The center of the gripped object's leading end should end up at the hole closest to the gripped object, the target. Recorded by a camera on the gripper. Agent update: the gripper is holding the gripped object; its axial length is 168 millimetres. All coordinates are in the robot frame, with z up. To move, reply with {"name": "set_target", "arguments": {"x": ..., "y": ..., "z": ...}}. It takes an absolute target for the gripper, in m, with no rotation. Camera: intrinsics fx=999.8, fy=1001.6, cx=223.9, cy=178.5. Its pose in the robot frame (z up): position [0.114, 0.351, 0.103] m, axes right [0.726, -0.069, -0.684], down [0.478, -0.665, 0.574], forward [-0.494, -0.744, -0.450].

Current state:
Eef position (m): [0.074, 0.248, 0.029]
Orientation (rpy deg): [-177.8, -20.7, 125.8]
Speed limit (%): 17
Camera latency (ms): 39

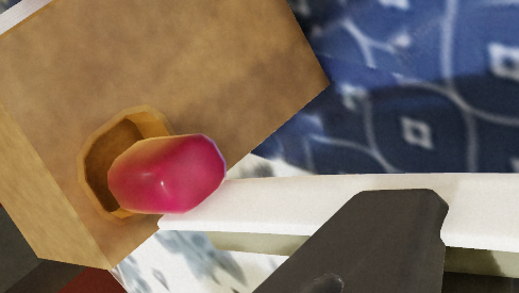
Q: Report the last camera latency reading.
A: 39 ms
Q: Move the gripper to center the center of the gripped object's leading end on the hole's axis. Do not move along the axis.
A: {"name": "set_target", "arguments": {"x": 0.073, "y": 0.250, "z": 0.029}}
